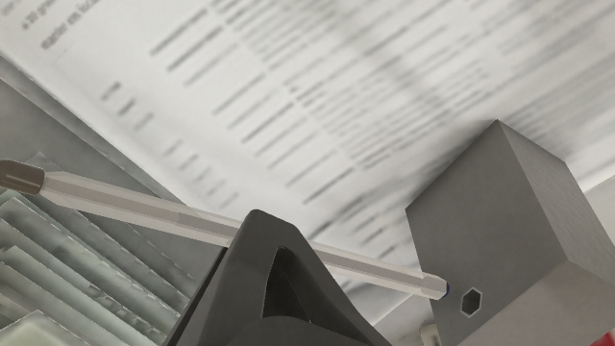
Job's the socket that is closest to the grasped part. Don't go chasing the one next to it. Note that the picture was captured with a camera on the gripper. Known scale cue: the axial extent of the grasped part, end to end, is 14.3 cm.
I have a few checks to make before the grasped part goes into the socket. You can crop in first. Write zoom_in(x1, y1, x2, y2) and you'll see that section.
zoom_in(350, 196, 500, 346)
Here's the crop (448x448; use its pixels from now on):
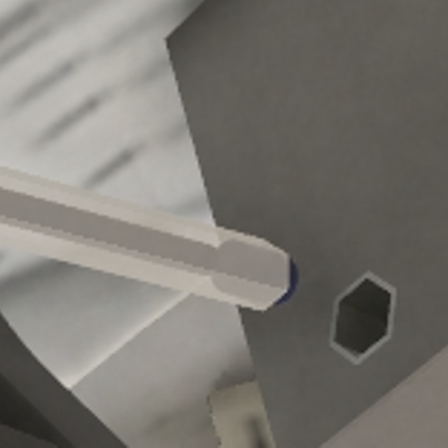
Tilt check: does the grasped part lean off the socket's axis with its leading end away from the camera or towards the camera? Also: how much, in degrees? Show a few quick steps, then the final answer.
If it were straight, the grasped part would be seen about 52° from end-on
It's seen about 42° from end-on
Its back end leans 52 - 42 = 10° towards the camera, so its leading end points away from the camera
Answer: away, 10 deg
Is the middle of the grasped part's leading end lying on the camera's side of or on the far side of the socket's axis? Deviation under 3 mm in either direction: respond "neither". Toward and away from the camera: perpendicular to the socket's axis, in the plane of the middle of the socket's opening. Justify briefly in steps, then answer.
Leading end at [278, 279], socket at [362, 317]
Gap along the axis ≈ 6.2 mm
Pushed straight in, it lands at [320, 298]
Its miss has a component of 46.4 px away from the camera
Scale that way ≈ 6.15 px/mm
Offset = 46.4 / 6.15 = 7.5 mm
Answer: far side
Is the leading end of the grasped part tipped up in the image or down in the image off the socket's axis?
up
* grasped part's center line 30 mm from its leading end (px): [79, 226]
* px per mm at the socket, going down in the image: 9.4
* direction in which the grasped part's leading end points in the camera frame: [0.78, 0.27, 0.57]
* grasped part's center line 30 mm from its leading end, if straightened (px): [65, 178]
